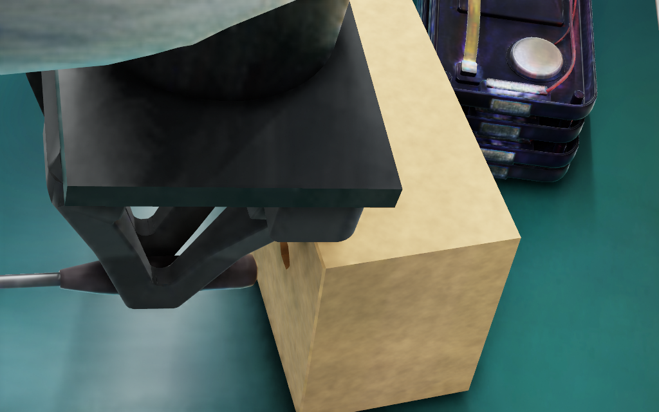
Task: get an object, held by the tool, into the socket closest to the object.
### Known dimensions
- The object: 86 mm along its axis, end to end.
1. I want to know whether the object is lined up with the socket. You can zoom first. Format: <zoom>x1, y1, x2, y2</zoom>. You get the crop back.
<zoom>200, 210, 300, 310</zoom>
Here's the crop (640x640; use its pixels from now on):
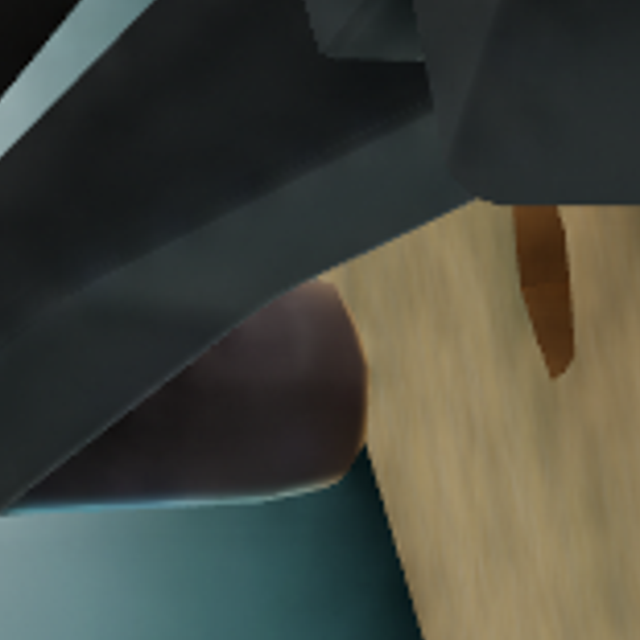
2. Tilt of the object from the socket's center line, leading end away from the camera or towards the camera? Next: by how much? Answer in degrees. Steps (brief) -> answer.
If it were straight, the object would be seen about 79° from end-on
It's seen about 75° from end-on
Its rear end leans 79 - 75 = 4° towards the camera, so its leading end points away from the camera
Answer: 4° away
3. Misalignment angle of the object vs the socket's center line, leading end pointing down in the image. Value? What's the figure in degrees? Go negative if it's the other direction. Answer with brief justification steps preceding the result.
Leading end at (351, 384)
10 mm back along its center line: (124, 394)
If it were straight, that would be at (123, 420)
The difference has a component of 25.1 px up in the image
At about 23.36 px/mm, that's 25.1 / 23.36 = 1.1 mm
Its rear end leans asin(1.1 / 10) = 6° that way, so its leading end points down in the image
Answer: 6
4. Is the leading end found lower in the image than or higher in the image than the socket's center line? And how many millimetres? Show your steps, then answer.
Leading end at (351, 384), socket at (542, 259)
Gap along the axis ≈ 8.1 mm
Pushed straight in, it lands at (535, 356)
Its miss has a component of 94.0 px down in the image
Scale that way ≈ 23.18 px/mm
Offset = 94.0 / 23.18 = 4.1 mm
Answer: 4.1 mm lower
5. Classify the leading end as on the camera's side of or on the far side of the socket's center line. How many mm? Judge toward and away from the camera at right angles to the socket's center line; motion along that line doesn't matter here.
4.5 mm to the far side
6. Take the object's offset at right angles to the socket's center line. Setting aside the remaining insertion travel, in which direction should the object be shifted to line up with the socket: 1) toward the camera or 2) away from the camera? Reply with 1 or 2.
1
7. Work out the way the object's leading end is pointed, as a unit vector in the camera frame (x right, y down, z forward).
[0.95, -0.03, 0.32]
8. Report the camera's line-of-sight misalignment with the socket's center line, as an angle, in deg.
78
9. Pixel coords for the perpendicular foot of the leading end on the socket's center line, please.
(356, 288)
